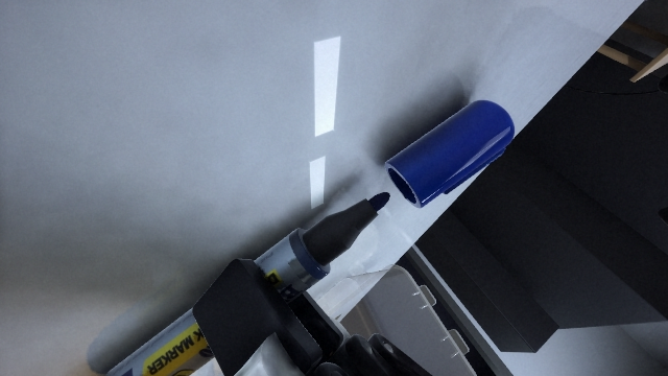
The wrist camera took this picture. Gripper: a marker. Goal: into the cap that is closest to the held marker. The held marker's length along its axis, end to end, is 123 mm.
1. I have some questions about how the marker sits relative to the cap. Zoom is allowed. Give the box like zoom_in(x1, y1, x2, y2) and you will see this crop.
zoom_in(310, 120, 450, 260)
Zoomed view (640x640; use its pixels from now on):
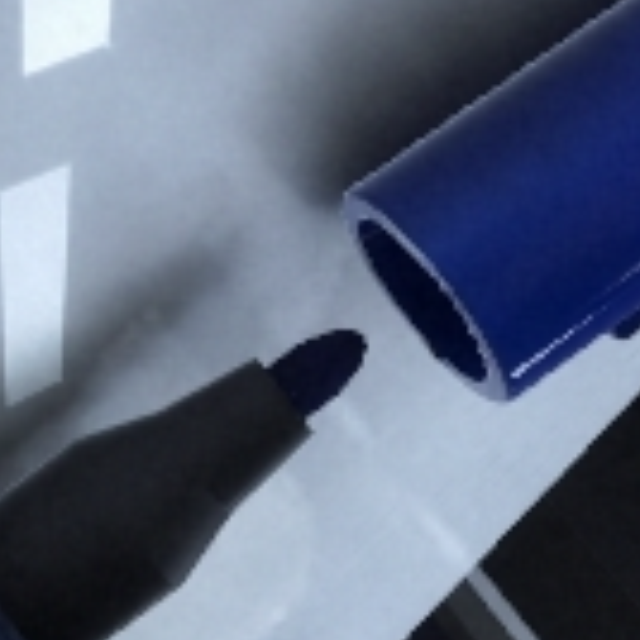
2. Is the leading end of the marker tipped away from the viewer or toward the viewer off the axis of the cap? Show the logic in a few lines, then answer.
Leading end at [364, 335]
30 mm back along its center line: [30, 583]
If it were straight, that would be at [19, 580]
The difference has a component of 6.8 px away from the viewer
At about 2.9 px/mm, that's 6.8 / 2.9 = 2.3 mm
Its rear end leans asin(2.3 / 30) = 4° that way, so its leading end points toward the viewer
Final answer: Toward
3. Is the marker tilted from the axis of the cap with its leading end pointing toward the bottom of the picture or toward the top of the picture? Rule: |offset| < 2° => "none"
none
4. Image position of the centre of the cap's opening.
[420, 299]
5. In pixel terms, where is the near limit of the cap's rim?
[440, 285]
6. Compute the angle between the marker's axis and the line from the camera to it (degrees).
85°
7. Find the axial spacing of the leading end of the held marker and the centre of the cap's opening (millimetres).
3.9 mm
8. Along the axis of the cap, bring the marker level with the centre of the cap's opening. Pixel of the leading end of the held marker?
[409, 302]
